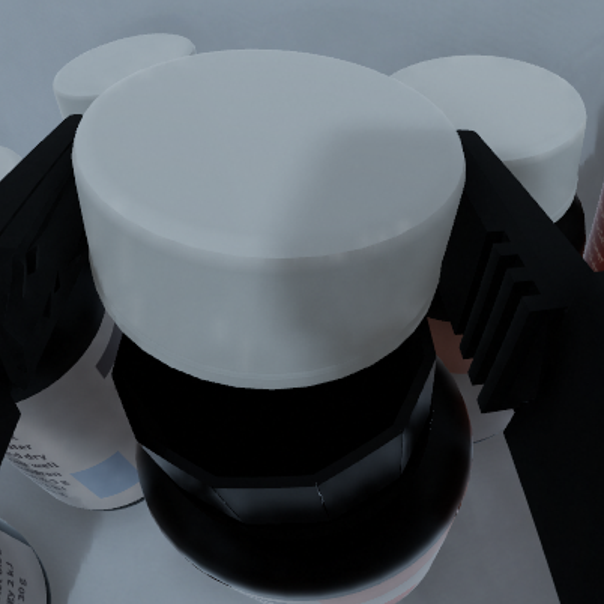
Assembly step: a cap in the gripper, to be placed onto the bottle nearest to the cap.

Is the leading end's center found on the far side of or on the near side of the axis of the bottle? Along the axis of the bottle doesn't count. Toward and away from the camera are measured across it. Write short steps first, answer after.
Leading end at (265, 239), bottle at (267, 341)
Gap along the axis ≈ 6.0 mm
Pushed straight on, it lands at (272, 268)
Its miss has a component of 69.0 px to the far side
Scale that way ≈ 5.45 px/mm
Offset = 69.0 / 5.45 = 12.7 mm
Final answer: Far side

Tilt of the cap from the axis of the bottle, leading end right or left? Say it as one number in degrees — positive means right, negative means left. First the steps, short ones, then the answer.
Leading end at (265, 239)
10 mm back along its center line: (268, 181)
If it were straight, that would be at (252, 182)
The difference has a component of 15.0 px right
At about 7.86 px/mm, that's 15.0 / 7.86 = 1.9 mm
Its upper end leans asin(1.9 / 10) = 11° that way, so its leading end points left
Final answer: -11

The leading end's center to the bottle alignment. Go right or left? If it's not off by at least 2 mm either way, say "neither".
Left
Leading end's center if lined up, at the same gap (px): (259, 312)
